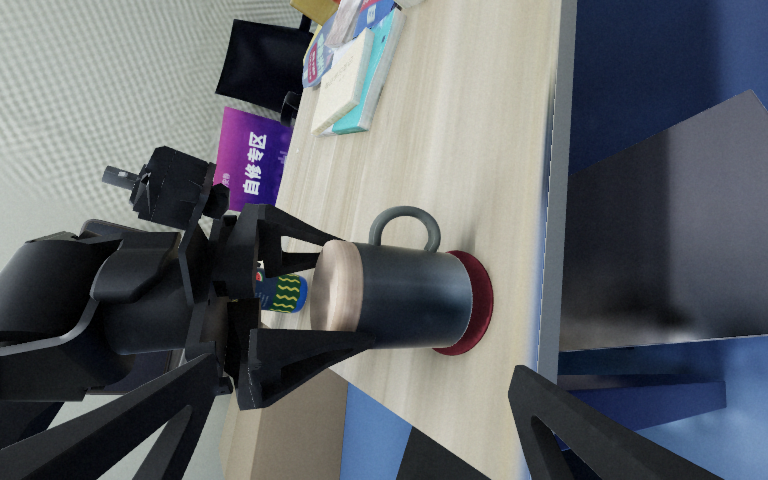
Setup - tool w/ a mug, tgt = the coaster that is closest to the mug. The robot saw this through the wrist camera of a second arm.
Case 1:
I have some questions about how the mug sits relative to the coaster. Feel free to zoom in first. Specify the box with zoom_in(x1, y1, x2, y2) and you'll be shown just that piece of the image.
zoom_in(220, 130, 530, 440)
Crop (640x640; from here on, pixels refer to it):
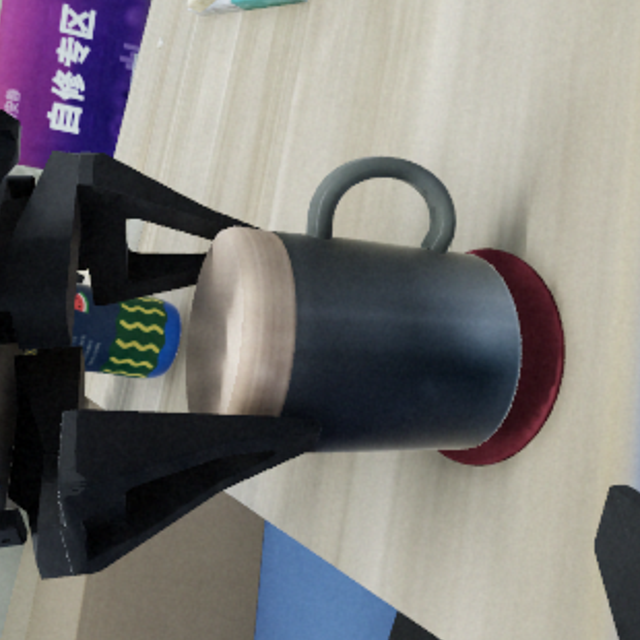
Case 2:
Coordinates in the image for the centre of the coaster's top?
(469, 351)
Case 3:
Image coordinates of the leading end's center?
(457, 348)
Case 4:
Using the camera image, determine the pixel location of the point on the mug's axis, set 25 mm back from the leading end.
(407, 345)
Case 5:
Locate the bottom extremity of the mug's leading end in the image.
(451, 447)
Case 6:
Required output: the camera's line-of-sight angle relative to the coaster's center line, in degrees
44°
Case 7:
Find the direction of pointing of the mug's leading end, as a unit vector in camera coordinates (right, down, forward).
[0.89, 0.13, 0.43]
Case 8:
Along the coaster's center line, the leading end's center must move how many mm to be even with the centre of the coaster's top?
15 mm
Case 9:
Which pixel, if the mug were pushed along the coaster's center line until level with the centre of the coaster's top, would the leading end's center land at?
(482, 353)
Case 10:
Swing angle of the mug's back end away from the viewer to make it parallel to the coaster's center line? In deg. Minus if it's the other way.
-8
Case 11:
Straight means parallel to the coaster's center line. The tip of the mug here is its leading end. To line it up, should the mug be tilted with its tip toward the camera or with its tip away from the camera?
Tilt it 8° with its tip away from the camera.
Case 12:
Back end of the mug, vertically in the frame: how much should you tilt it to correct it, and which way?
6°, up
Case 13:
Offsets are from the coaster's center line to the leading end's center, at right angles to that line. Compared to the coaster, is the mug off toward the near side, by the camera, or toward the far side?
Toward the near side, 8 mm.
